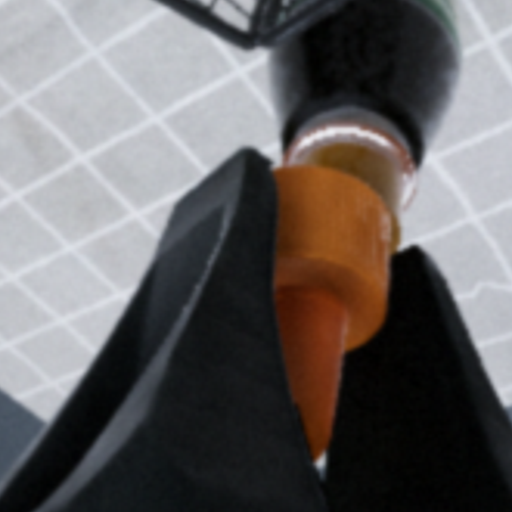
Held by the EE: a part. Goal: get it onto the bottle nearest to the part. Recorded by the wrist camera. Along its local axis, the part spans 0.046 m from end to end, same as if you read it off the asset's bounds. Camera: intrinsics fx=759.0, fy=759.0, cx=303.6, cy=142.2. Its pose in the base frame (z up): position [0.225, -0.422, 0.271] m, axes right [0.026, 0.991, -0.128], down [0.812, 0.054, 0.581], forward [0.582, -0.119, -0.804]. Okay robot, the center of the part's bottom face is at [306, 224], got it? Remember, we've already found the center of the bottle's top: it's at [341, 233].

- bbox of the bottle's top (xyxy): [283, 187, 400, 276]
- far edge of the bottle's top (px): [334, 275]
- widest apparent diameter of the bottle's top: 118 px
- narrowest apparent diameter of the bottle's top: 87 px
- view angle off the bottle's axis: 43 degrees
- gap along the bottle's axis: 13 mm
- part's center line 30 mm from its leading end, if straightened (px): [282, 351]
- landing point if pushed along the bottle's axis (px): [314, 183]
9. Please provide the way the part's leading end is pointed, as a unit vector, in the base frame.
[-0.11, -0.06, -0.99]
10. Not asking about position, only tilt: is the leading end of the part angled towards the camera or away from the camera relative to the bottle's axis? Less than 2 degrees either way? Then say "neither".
towards
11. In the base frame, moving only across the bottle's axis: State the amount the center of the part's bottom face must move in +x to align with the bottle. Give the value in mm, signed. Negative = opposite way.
13
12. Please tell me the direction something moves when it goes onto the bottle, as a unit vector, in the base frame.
[0.00, 0.00, -1.00]
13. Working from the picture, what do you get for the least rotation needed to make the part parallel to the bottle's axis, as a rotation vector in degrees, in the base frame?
[4, -6, 0]
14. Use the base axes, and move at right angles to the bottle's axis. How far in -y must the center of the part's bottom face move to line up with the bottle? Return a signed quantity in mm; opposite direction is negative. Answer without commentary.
-6
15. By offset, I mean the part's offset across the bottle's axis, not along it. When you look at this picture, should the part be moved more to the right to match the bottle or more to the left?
right
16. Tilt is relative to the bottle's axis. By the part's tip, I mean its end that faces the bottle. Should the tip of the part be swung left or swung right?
It should be swung right.
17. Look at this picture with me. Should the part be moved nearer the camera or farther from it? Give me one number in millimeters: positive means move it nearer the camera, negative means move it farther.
-13 mm
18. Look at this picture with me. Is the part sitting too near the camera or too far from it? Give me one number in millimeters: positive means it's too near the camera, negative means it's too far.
+13 mm
